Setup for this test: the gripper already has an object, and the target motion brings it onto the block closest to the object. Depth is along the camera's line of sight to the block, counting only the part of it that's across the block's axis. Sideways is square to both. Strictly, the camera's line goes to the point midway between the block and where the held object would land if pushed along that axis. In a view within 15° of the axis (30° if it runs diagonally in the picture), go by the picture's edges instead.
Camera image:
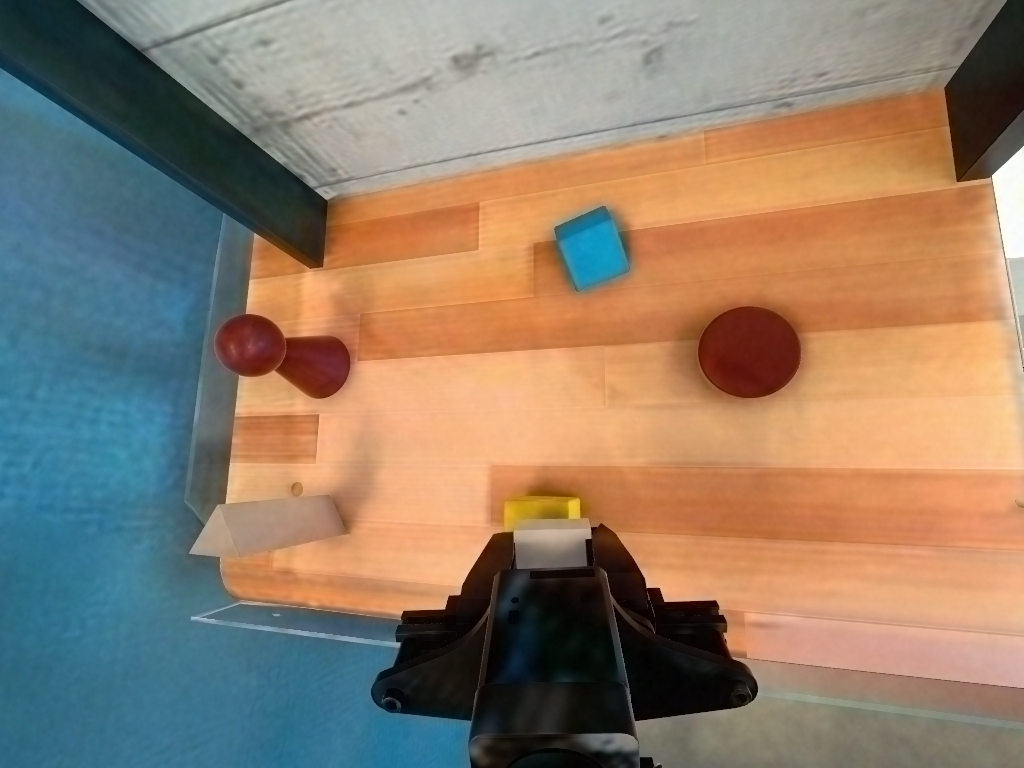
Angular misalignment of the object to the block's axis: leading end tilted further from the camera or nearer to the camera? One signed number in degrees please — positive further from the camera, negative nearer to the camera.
5.8
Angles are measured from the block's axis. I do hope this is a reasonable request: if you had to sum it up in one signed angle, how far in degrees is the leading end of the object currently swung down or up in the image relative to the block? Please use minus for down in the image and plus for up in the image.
+14.8°
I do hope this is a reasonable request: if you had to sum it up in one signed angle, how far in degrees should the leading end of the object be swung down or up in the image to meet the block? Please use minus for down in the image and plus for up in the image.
-14.8°
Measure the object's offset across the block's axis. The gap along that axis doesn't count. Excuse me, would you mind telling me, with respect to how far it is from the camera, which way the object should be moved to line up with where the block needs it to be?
Farther from the camera
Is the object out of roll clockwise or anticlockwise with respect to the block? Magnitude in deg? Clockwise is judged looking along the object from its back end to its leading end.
1.1 deg anticlockwise
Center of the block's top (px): [535, 534]
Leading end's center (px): [553, 555]
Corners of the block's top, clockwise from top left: [502, 498], [569, 500], [569, 573], [502, 568]
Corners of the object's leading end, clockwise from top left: [515, 519], [588, 518], [591, 591], [518, 591]
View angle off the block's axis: 16.4 deg
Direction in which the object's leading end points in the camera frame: [0.08, 0.00, 1.00]
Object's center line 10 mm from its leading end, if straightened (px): [547, 559]
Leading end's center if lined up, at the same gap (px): [527, 538]
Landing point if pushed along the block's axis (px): [559, 550]
